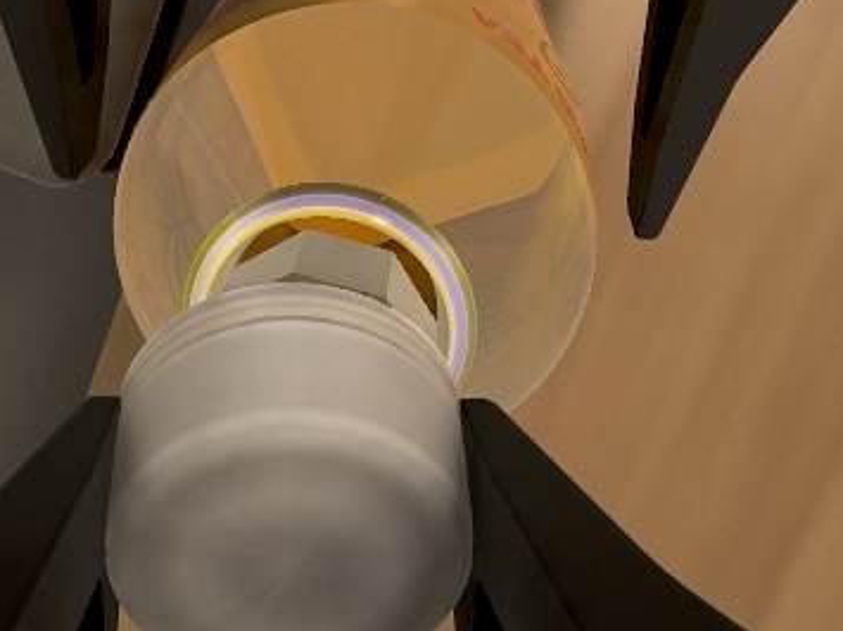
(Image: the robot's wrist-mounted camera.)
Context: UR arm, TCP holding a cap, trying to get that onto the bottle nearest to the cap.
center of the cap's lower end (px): (289, 422)
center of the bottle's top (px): (311, 388)
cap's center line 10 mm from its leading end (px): (289, 509)
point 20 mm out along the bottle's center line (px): (282, 498)
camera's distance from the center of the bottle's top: 13.2 cm
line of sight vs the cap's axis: 42 deg
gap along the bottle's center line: 13 mm
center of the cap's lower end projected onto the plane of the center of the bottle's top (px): (307, 358)
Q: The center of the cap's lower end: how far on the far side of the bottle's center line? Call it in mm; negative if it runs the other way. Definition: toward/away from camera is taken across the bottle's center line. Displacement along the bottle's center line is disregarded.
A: -3
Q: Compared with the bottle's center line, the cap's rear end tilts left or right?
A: right
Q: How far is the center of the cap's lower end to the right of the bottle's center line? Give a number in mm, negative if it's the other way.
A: -1
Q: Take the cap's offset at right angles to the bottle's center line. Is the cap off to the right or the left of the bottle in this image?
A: The left
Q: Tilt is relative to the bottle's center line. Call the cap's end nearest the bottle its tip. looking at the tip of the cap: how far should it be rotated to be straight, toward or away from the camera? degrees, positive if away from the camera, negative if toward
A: +12°
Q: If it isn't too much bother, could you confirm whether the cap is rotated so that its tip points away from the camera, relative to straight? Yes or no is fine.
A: No
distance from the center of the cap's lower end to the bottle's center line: 3 mm
